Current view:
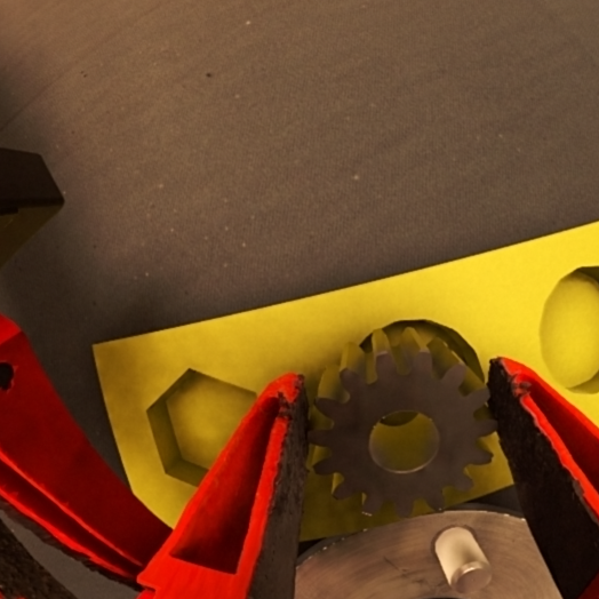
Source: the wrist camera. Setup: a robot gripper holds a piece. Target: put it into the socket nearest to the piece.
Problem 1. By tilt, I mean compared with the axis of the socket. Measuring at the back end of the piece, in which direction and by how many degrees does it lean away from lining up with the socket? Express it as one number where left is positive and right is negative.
+2°

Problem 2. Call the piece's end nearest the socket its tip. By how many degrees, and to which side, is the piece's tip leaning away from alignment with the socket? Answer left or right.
2 degrees, right

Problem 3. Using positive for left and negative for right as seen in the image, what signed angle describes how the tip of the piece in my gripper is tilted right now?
-2°

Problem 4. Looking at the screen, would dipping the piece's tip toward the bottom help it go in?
Yes

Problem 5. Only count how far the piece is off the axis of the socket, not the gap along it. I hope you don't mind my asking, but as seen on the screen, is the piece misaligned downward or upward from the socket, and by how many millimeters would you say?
Downward, 1.1 mm

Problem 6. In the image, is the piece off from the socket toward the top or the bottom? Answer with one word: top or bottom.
bottom

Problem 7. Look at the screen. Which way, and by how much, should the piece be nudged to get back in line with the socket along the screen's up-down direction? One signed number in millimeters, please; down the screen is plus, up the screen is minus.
-1.1 mm

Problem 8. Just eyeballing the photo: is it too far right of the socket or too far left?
It's too far left.
